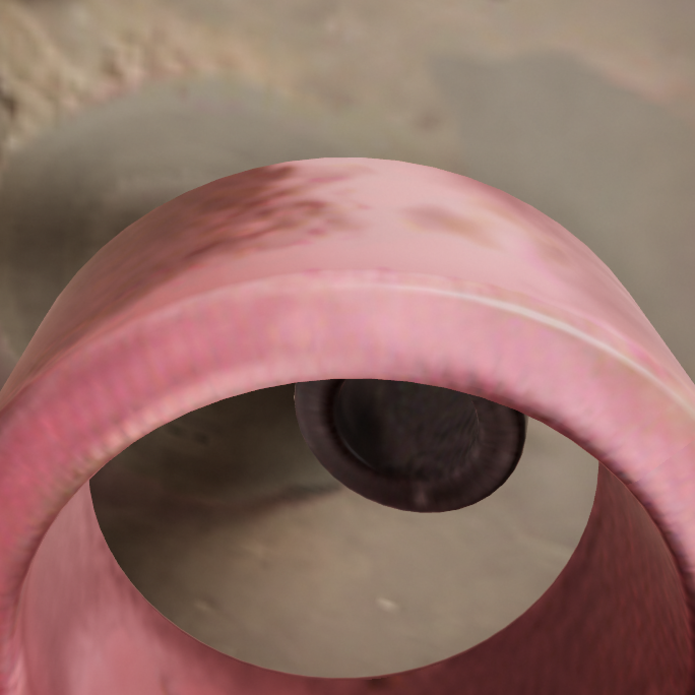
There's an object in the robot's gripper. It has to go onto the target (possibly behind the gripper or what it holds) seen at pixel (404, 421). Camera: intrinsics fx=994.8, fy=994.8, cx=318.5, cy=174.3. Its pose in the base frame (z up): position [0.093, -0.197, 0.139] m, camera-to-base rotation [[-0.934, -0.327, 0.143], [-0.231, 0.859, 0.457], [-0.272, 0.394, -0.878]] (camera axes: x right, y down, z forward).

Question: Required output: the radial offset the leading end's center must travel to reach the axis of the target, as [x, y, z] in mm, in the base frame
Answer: [-4.6, 1.2, 0.0]
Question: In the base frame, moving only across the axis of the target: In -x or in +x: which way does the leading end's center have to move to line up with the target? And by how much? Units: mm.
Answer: 4.6 mm -x
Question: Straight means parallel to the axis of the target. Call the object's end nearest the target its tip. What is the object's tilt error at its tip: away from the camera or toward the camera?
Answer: The tip is off by 10° away from the camera.
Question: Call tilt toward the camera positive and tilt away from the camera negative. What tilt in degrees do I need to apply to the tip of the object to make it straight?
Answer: +10°
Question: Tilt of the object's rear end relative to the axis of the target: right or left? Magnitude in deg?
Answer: 14 deg right
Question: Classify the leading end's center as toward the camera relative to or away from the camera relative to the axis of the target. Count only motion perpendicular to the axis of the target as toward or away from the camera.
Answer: toward
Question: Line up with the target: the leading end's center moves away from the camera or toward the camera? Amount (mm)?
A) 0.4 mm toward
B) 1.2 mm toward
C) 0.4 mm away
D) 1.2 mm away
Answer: D
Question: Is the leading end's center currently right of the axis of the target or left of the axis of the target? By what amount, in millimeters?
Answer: 4.6 mm left
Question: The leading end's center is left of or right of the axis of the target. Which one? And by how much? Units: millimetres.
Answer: 4.6 mm left
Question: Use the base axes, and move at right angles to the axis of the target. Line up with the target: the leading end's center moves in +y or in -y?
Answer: +y
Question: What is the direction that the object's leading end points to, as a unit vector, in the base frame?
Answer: [0.24, 0.18, -0.96]
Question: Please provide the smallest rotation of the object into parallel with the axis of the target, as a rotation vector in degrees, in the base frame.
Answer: [-10, 14, 0]
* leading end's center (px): [342, 470]
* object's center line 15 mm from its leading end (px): [346, 566]
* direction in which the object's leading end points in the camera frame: [0.00, -0.30, 0.95]
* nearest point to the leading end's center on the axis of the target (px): [381, 495]
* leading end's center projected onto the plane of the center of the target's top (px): [370, 400]
